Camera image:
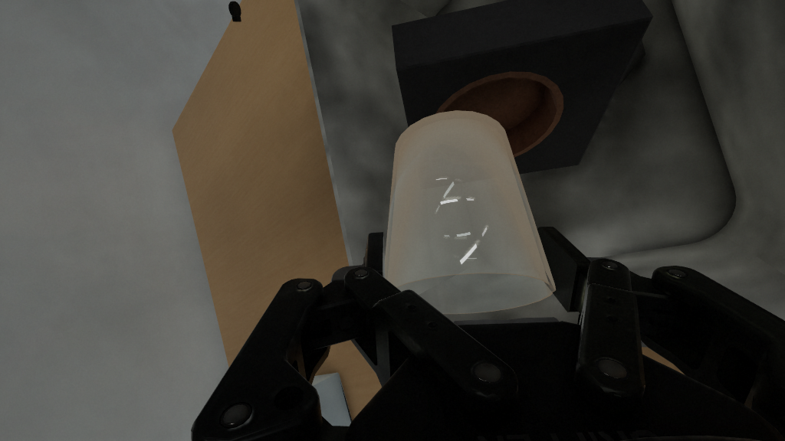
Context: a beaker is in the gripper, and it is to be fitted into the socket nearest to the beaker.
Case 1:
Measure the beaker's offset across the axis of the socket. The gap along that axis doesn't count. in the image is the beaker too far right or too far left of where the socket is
too far left
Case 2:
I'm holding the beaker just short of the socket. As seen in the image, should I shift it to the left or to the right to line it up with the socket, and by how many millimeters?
To the right, 25.3 mm
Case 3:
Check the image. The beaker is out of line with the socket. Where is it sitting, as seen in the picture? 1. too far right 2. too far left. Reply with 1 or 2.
2
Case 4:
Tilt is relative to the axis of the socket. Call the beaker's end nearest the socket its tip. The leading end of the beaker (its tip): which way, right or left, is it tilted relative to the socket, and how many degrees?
Right, 4°
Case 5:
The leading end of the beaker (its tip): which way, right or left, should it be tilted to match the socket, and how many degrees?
Left, 4°
